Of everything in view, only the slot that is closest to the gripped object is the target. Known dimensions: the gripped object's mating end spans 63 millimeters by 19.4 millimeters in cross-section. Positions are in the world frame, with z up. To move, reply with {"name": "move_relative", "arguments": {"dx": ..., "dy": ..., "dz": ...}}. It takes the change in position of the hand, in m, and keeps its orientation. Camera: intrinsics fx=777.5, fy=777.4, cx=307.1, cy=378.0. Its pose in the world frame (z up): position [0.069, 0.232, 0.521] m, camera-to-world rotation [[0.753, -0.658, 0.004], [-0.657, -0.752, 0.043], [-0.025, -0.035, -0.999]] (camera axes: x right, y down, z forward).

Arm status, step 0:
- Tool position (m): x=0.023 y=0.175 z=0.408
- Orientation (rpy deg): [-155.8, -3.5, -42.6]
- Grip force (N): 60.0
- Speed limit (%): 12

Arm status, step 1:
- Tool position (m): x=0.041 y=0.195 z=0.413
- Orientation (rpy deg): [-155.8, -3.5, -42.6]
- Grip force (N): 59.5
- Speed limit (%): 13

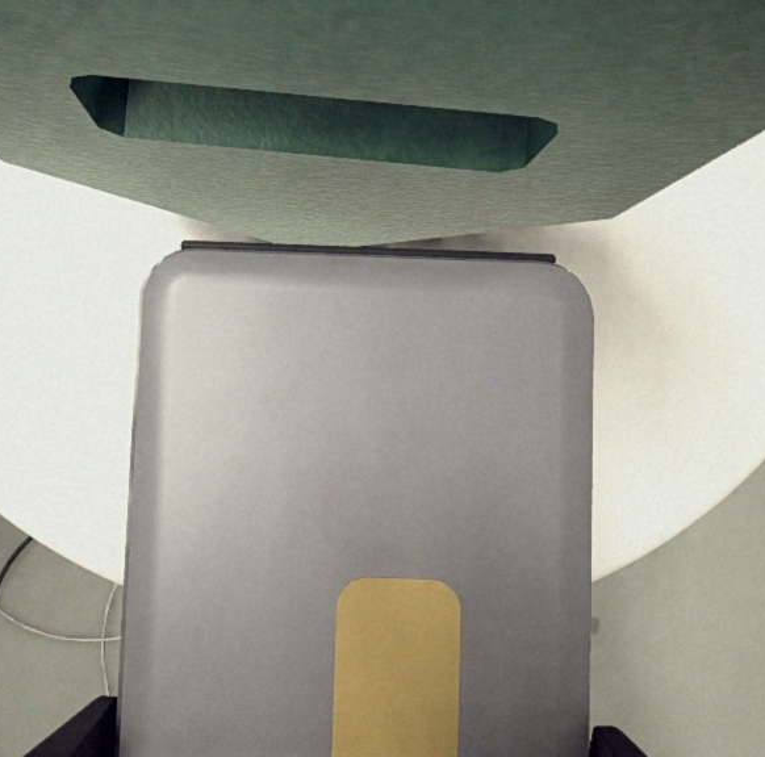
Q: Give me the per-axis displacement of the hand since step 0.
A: x=0.018 y=0.020 z=0.005
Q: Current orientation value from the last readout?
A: [-155.8, -3.5, -42.6]
